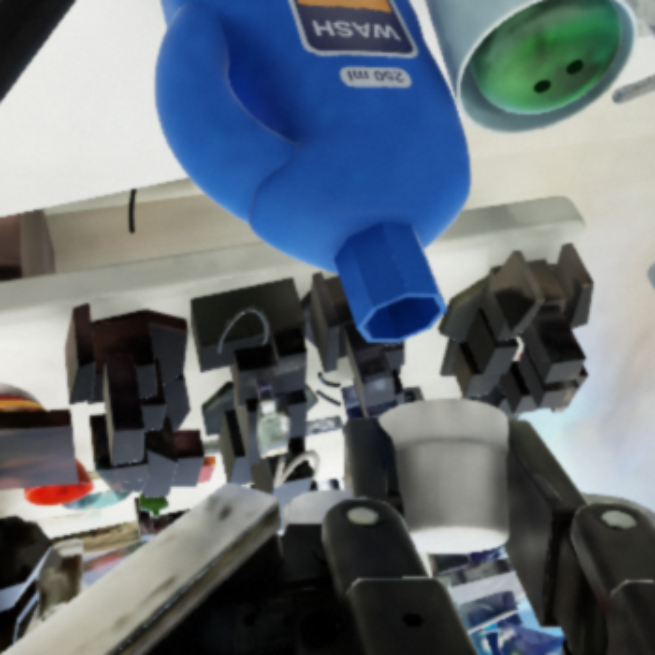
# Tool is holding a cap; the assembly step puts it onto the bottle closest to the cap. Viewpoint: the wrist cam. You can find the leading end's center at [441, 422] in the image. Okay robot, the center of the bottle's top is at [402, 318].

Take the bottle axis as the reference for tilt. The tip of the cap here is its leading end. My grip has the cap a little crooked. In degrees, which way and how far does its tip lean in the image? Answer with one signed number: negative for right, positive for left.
-15.2°

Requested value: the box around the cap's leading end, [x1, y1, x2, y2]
[376, 397, 507, 443]

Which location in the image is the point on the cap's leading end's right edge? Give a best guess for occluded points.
[507, 417]

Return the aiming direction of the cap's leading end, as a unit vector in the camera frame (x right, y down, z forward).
[0.03, -0.85, 0.52]

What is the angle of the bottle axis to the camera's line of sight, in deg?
62.1°

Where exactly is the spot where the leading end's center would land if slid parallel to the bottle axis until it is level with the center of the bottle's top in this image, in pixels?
[403, 318]

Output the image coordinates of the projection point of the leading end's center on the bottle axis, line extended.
[440, 422]
